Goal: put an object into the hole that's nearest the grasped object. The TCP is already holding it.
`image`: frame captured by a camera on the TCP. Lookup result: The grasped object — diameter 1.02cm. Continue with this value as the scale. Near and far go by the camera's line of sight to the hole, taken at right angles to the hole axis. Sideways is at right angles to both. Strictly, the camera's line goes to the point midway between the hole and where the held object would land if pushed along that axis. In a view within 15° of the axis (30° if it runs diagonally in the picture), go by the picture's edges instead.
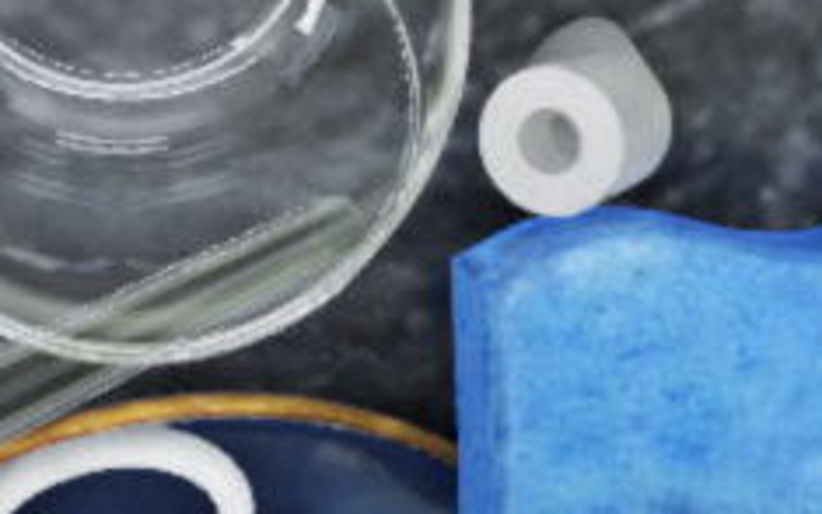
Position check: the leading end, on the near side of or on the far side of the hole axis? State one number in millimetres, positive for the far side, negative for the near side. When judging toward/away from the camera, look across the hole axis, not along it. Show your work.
Leading end at (339, 226), hole at (549, 141)
Gap along the axis ≈ 94.4 mm
Pushed straight in, it lands at (556, 136)
Its miss has a component of 8.5 px to the near side
Scale that way ≈ 4.66 px/mm
Offset = 8.5 / 4.66 = 1.8 mm
Final answer: -1.8
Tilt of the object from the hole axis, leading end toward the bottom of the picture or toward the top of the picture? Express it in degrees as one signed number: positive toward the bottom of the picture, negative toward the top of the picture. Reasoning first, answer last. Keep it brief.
Leading end at (339, 226)
50 mm back along its center line: (168, 311)
If it were straight, that would be at (164, 298)
The difference has a component of 13.3 px toward the bottom of the picture
At about 7.68 px/mm, that's 13.3 / 7.68 = 1.7 mm
Its back end leans asin(1.7 / 50) = 2° that way, so its leading end points toward the top of the picture
Final answer: -2
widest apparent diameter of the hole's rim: 68 px
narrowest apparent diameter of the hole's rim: 63 px
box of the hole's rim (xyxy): [517, 108, 581, 174]
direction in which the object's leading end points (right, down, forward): [0.52, -0.12, 0.85]
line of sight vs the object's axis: 30°
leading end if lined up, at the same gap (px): (331, 232)
